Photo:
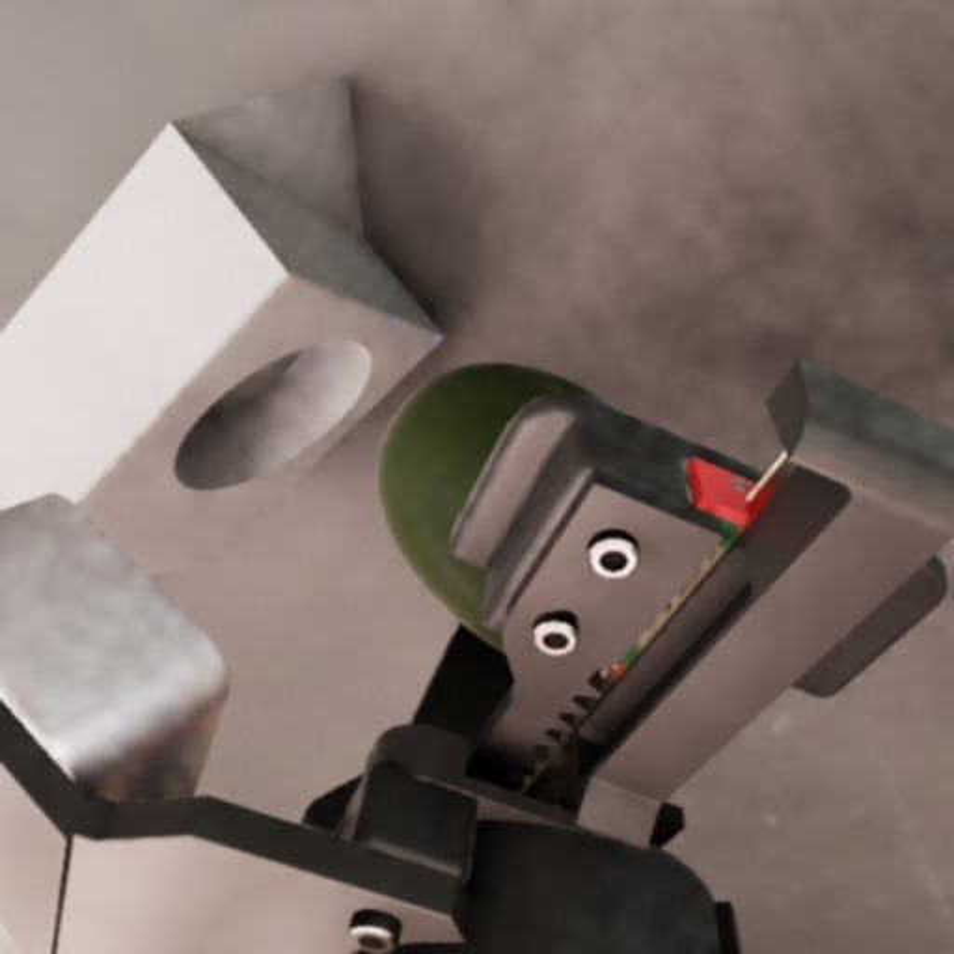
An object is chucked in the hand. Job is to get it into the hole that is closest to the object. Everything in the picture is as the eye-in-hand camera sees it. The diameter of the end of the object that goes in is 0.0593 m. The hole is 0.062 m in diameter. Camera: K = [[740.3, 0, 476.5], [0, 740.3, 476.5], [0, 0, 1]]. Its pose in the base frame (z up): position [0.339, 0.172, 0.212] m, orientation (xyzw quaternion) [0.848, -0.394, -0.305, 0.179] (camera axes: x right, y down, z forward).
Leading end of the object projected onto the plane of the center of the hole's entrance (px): (352, 340)
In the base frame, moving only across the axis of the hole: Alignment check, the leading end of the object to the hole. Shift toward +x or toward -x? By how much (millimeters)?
-x, 28.9 mm
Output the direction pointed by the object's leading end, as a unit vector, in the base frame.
[-0.13, 0.98, -0.16]
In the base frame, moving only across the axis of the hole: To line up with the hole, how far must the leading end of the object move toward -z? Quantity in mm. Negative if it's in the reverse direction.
-11.6
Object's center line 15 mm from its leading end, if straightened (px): (440, 452)
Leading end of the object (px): (405, 408)
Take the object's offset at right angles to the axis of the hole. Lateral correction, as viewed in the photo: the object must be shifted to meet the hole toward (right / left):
Left
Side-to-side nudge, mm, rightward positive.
-28.5 mm
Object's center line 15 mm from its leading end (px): (450, 444)
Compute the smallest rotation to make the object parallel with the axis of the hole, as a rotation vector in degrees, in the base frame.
[-10, -3, -7]
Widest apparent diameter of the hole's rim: 229 px
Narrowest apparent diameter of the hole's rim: 92 px
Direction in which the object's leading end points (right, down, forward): [-0.77, -0.62, 0.15]
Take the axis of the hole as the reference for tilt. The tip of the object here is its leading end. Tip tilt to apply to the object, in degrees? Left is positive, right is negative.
-12°
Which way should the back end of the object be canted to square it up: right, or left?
It should be canted left.
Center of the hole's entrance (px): (279, 419)
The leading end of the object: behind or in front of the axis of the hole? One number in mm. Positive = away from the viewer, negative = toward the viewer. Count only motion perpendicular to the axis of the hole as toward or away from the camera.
-13.1
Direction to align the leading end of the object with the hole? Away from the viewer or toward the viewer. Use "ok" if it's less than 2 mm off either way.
Away
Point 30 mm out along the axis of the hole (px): (341, 503)
